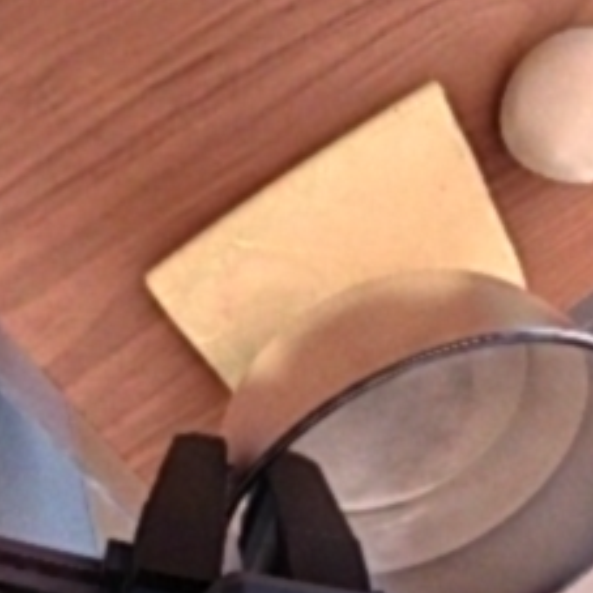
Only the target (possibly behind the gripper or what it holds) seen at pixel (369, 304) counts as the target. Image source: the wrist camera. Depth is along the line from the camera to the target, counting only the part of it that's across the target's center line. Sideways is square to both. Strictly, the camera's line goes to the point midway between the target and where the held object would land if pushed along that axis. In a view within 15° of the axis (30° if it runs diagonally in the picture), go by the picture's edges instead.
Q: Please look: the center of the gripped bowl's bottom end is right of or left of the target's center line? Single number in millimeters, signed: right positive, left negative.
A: -16.1

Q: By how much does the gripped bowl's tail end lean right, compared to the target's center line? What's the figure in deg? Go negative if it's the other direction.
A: -10
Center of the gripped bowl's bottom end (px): x=390, y=405
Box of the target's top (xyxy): [141, 81, 542, 491]
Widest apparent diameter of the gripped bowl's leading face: 307 px
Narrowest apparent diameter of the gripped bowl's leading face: 216 px
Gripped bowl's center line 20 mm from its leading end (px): x=414, y=454
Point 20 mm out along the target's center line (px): x=397, y=330
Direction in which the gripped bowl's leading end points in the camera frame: [-0.21, -0.64, 0.74]
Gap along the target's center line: 43.7 mm
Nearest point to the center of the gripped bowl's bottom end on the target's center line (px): x=434, y=368
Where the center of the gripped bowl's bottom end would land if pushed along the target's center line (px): x=331, y=336
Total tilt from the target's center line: 10°
